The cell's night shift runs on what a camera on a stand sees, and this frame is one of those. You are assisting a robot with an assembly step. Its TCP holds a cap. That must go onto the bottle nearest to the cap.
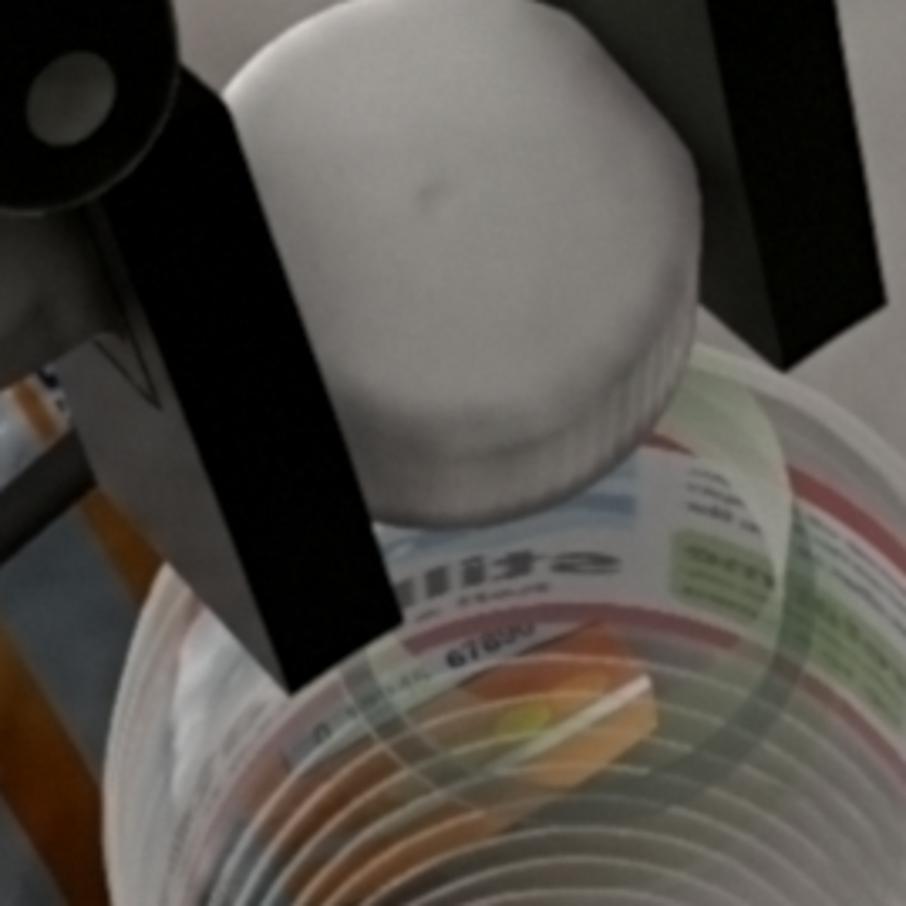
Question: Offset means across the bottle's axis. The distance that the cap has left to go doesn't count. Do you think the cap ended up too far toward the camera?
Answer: No
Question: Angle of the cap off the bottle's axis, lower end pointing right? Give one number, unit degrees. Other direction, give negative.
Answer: -1.7
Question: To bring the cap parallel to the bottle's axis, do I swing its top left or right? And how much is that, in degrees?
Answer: left, 1.7°
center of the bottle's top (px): (569, 582)
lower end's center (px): (442, 297)
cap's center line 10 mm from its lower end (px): (439, 208)
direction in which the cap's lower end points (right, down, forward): [0.03, 0.47, 0.88]
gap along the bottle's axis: 17.0 mm
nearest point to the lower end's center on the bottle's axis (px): (564, 457)
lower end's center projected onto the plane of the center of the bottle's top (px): (456, 431)
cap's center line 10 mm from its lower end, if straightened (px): (433, 209)
